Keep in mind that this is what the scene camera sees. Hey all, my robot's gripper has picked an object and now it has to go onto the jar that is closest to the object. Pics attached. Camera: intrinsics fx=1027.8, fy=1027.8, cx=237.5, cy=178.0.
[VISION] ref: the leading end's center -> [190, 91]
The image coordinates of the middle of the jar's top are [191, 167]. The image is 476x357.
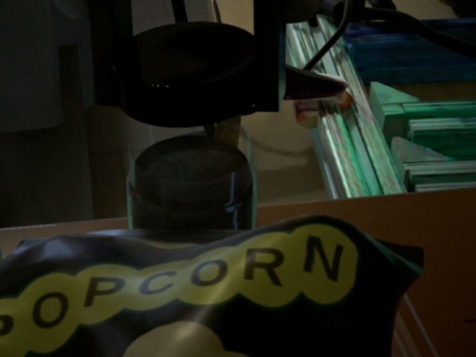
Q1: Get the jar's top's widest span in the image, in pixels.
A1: 116 px
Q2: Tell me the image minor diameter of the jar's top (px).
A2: 66 px
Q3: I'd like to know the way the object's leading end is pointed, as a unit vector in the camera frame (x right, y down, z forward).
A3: [0.07, 0.84, 0.54]
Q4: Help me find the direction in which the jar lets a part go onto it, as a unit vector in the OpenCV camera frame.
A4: [-0.01, 0.81, 0.58]
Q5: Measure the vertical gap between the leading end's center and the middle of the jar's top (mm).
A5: 28.3 mm
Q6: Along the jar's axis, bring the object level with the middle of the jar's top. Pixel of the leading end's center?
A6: [191, 167]
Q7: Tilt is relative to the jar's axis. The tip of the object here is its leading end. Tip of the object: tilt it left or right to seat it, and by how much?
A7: Left by 5°
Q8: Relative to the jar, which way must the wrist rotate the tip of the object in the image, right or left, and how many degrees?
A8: Left, 5 degrees
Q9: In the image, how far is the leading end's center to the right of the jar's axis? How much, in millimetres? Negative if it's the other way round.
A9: 0.1
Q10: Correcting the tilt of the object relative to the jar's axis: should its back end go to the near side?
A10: Yes
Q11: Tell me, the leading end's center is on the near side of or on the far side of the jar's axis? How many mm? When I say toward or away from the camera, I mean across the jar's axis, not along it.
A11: Near side, 0.5 mm
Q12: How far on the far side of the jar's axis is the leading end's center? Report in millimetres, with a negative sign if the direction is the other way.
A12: -0.5
